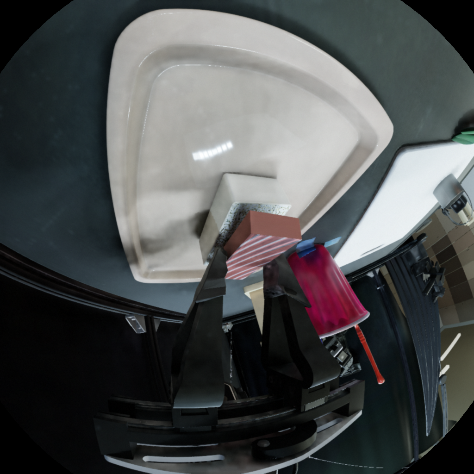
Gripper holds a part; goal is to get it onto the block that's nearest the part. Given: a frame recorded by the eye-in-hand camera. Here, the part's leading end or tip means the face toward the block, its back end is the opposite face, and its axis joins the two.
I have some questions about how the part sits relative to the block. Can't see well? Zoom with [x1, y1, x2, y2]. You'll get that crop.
[190, 140, 350, 300]
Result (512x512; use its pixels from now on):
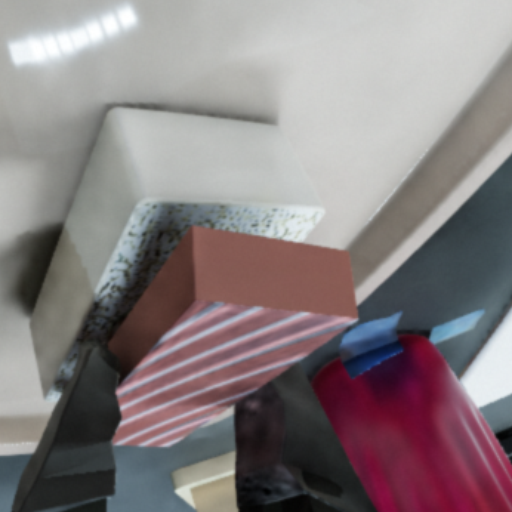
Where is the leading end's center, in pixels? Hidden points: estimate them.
[175, 343]
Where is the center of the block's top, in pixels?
[165, 325]
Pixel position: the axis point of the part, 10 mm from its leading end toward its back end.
[178, 395]
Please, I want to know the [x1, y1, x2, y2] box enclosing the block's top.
[39, 202, 333, 408]
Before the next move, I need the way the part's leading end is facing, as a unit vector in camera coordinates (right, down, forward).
[-0.03, -0.91, 0.42]
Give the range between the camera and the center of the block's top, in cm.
12.7 cm
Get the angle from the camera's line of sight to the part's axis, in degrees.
68
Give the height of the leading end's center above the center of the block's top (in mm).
7.9
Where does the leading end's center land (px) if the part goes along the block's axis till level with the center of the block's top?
[164, 307]
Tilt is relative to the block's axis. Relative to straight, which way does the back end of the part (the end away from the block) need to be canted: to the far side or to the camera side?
Camera side
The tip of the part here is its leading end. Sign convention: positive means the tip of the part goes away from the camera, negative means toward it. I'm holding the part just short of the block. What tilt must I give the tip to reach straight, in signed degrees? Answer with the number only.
2
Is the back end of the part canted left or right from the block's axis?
left
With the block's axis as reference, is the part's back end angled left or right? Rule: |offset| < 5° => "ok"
left
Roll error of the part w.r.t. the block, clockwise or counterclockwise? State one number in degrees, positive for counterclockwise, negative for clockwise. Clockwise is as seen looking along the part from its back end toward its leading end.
+4
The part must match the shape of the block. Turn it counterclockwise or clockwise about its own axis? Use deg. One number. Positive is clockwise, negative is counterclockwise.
+4
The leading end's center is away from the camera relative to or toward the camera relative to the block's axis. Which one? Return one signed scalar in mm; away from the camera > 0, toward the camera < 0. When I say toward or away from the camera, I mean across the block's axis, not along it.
-7.7
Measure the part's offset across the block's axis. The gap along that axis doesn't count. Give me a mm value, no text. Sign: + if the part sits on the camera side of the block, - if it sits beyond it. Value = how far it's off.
7.7
